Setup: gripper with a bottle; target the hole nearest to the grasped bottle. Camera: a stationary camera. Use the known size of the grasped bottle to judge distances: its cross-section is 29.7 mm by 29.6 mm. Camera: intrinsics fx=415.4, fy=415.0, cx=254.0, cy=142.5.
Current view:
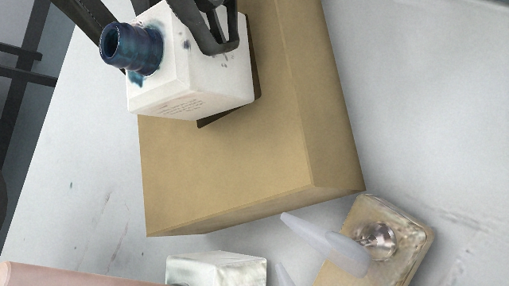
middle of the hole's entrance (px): [221, 72]
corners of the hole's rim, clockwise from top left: [188, 53], [247, 12], [262, 96], [197, 129]
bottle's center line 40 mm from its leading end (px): [113, 43]
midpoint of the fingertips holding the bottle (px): [189, 71]
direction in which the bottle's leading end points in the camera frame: [0.64, 0.05, 0.77]
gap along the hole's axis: 1.6 mm
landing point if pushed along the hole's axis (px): [222, 71]
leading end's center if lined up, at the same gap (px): [218, 71]

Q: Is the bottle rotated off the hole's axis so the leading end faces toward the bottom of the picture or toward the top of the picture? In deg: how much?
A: up, 3°

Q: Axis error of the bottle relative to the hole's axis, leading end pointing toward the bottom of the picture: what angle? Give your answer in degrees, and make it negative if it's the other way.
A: -3

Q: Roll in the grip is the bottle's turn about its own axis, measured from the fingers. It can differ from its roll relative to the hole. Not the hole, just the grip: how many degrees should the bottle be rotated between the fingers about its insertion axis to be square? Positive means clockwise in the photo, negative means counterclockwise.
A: -6°

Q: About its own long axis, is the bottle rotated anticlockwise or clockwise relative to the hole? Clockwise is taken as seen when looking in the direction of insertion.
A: clockwise

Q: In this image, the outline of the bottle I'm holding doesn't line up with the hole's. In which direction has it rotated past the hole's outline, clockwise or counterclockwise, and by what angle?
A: Clockwise, 8°.

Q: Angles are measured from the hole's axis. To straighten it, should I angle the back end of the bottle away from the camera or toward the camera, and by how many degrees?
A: Away from the camera, 4 degrees

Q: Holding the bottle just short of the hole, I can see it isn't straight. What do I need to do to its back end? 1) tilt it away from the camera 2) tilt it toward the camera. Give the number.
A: 1

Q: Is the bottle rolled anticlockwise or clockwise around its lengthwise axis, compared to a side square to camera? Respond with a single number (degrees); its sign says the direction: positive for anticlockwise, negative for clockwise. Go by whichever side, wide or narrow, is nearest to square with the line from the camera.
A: 27
